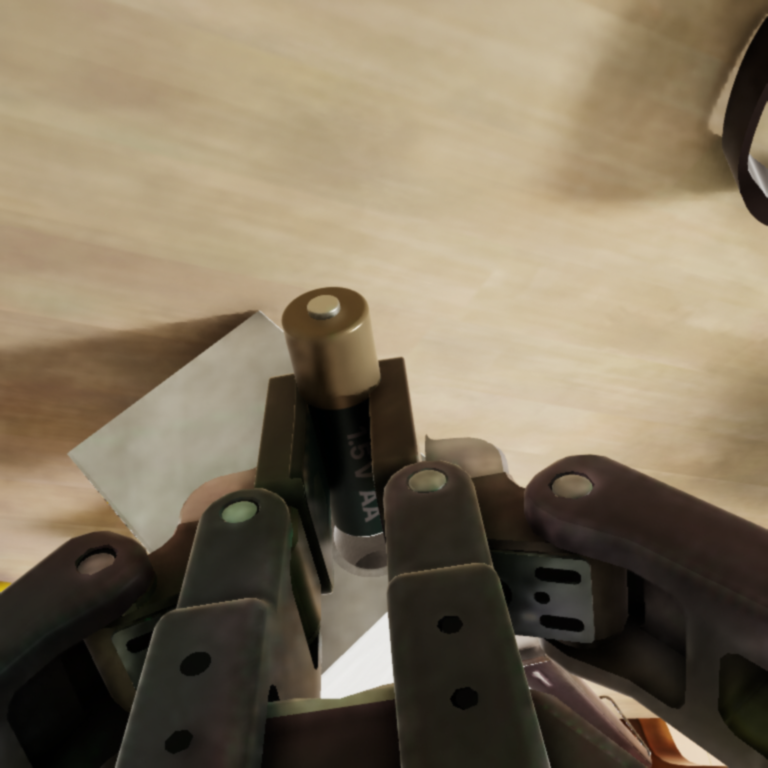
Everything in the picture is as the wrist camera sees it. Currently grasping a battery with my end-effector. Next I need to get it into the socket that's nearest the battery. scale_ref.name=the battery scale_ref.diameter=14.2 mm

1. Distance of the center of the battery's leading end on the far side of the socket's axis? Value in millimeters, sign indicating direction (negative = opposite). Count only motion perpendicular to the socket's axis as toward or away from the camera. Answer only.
0.2
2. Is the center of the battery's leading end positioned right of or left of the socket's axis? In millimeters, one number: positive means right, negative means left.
-0.2
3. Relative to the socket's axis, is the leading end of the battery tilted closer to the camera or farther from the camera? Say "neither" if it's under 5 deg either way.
closer
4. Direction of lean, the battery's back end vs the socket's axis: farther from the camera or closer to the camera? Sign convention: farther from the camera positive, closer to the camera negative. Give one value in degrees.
17
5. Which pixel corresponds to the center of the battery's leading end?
(366, 512)
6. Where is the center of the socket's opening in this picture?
(371, 532)
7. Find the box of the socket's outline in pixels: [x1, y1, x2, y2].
[333, 497, 410, 569]
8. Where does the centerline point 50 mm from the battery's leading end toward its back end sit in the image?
(323, 305)
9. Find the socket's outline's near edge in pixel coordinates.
(379, 568)
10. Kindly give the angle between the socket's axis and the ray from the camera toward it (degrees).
23 deg
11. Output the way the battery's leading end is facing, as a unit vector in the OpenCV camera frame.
[0.12, 0.75, 0.65]
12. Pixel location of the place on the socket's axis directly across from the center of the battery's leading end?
(367, 512)
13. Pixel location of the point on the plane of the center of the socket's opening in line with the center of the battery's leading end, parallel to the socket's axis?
(370, 531)
